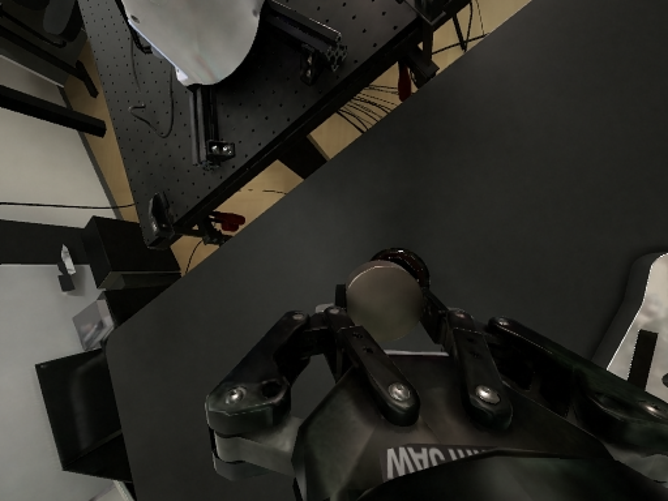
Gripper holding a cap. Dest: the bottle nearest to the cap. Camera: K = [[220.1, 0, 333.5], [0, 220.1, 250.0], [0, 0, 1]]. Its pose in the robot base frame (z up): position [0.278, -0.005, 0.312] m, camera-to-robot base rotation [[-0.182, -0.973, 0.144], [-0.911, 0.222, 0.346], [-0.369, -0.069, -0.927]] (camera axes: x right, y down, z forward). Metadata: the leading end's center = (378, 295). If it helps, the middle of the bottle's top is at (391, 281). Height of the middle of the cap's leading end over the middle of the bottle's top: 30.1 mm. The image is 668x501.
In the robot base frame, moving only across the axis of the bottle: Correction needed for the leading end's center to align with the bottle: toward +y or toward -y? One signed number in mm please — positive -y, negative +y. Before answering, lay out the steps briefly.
Move to the right ≈ 6.0 mm, along [-0.20, -0.98, 0.00]
Move toward the bottom of the picture ≈ -9.0 mm, along [-0.98, 0.20, 0.00]
y: 6.0 × -0.98 + -9.0 × 0.2 = -7.7 mm
Answer: +7.7
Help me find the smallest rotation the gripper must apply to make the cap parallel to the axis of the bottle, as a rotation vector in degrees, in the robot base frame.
[-17, 18, 0]
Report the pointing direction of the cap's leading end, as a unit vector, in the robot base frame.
[0.31, 0.28, -0.91]
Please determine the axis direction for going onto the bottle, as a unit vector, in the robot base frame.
[0.00, 0.00, -1.00]
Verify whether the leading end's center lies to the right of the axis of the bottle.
no
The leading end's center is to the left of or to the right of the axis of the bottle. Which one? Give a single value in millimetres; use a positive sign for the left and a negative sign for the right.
+6.0
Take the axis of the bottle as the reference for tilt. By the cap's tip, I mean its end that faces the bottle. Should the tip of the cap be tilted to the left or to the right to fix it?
The tip should be tilted to the right.
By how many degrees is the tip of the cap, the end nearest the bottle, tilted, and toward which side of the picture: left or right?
20° to the left
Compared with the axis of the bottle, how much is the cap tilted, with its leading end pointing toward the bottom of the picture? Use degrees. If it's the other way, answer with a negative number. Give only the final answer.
-15
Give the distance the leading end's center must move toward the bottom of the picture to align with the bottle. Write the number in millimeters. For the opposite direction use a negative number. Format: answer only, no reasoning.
-9.0
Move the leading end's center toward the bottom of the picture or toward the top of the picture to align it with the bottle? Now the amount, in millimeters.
up, 9.0 mm
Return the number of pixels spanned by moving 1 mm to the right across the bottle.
1.2
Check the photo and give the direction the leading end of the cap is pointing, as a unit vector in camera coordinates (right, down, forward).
[0.02, -0.18, 0.98]
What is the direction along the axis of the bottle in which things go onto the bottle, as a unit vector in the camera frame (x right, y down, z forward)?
[0.37, 0.07, 0.93]
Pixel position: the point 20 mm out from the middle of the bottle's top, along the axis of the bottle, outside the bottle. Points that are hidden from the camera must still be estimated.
(388, 282)
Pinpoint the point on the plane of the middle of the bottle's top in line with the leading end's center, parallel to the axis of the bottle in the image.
(384, 291)
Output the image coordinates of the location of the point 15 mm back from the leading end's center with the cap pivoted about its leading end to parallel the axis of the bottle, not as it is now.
(374, 298)
